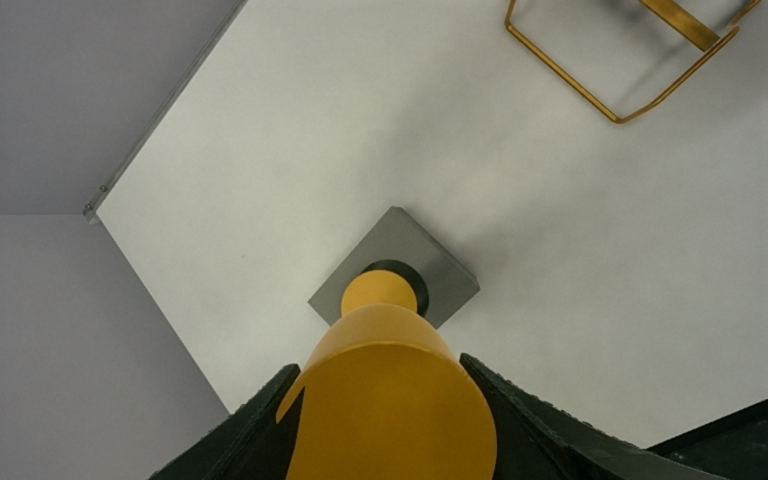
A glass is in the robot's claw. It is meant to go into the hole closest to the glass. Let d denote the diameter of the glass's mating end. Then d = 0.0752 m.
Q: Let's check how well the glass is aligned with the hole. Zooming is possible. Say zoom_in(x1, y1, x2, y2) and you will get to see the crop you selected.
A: zoom_in(110, 80, 510, 480)
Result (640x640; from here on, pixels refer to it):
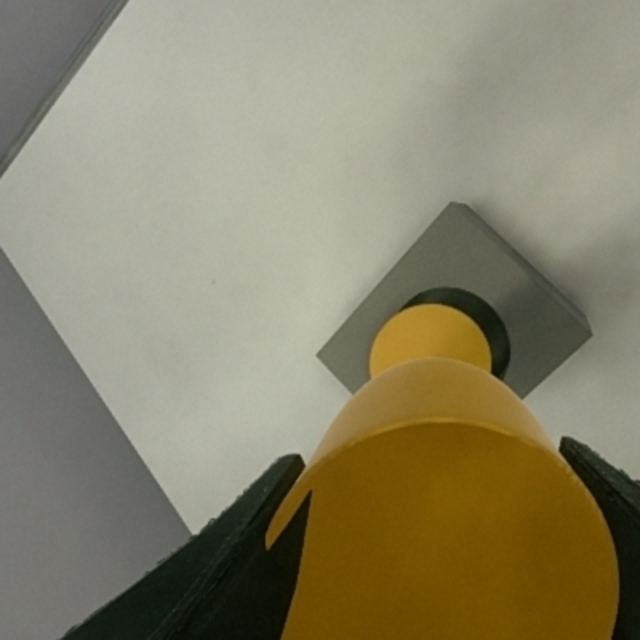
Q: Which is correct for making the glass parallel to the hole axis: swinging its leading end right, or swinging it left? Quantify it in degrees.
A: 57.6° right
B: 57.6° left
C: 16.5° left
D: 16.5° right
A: D
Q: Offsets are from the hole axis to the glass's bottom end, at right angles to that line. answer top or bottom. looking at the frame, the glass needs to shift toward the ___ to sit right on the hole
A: top
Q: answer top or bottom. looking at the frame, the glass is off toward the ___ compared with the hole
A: bottom
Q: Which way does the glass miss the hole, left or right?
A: left
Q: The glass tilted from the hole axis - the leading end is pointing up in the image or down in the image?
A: down
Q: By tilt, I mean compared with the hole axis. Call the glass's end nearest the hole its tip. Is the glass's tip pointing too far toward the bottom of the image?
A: Yes
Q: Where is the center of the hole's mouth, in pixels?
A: [447, 348]
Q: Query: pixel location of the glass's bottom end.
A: [430, 363]
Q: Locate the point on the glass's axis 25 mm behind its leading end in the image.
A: [431, 377]
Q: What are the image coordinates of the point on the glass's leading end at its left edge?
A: [369, 363]
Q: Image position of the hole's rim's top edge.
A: [448, 287]
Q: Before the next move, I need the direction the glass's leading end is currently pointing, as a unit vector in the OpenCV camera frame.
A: [-0.03, -0.06, 1.00]
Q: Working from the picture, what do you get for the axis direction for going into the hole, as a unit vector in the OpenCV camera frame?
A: [0.25, -0.09, 0.96]
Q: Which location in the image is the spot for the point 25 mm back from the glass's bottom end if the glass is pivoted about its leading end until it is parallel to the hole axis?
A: [418, 378]
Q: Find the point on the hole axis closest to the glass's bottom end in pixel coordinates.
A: [442, 355]
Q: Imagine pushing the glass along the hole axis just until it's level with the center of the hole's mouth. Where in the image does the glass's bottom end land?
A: [436, 356]
